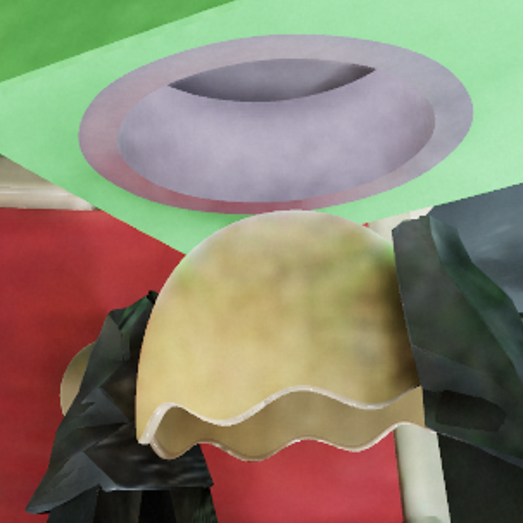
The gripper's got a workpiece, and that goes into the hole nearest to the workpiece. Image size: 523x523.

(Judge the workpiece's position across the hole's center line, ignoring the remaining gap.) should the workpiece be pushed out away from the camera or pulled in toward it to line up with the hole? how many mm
pulled in toward the camera, 9.8 mm
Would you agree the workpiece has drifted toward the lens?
No
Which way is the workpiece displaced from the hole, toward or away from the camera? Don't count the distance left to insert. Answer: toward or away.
away
